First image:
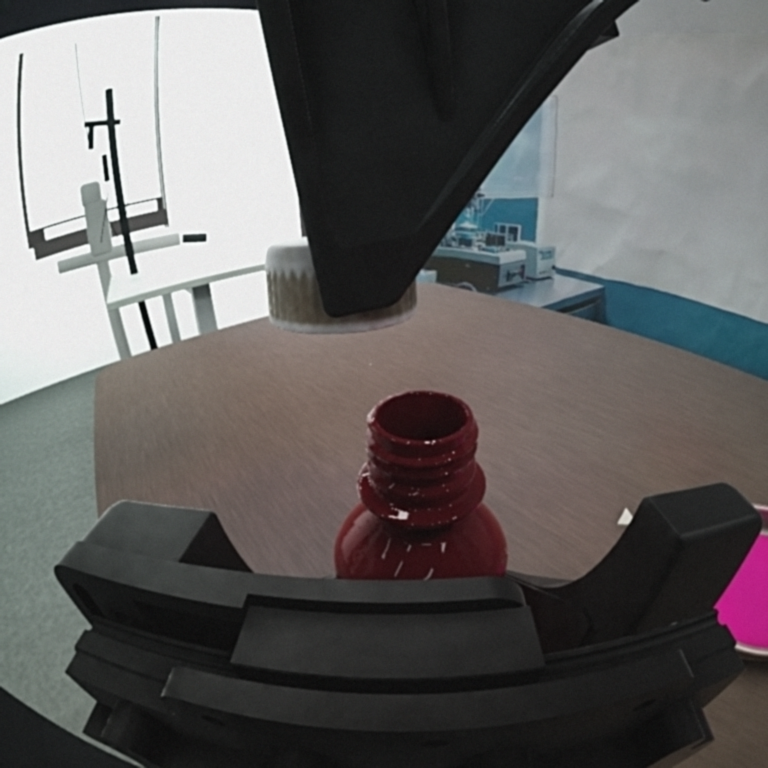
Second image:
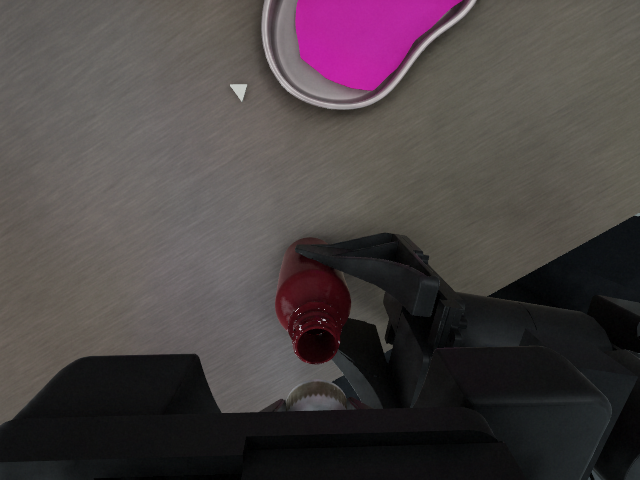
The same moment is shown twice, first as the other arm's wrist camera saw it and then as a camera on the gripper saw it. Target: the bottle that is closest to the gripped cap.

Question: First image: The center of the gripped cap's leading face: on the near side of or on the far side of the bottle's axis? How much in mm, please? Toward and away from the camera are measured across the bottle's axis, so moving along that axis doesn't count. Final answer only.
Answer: Near side, 0.2 mm

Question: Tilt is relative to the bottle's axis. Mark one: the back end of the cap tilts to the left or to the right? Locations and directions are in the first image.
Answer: right

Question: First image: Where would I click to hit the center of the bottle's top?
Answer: [422, 413]

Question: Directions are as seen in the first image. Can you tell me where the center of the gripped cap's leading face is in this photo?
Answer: [342, 311]

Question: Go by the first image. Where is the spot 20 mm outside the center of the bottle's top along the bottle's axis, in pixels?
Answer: [421, 332]

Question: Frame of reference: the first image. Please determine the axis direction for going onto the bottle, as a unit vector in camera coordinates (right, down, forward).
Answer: [0.05, 0.89, 0.45]

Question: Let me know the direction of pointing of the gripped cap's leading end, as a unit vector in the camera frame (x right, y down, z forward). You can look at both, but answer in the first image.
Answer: [0.02, 0.90, 0.43]

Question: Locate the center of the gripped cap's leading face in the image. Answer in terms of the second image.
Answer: [316, 405]

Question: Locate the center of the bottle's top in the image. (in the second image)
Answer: [316, 346]

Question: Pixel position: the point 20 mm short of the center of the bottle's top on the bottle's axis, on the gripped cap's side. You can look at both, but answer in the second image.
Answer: [318, 370]

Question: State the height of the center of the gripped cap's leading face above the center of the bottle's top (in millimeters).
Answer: 25.4 mm

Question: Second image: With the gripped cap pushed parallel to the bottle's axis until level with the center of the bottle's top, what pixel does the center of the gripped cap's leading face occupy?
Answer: [314, 370]

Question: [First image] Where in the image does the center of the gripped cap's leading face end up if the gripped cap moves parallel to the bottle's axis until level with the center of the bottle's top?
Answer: [353, 417]

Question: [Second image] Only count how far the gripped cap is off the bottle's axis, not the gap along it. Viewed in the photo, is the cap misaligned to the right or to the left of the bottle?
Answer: Left
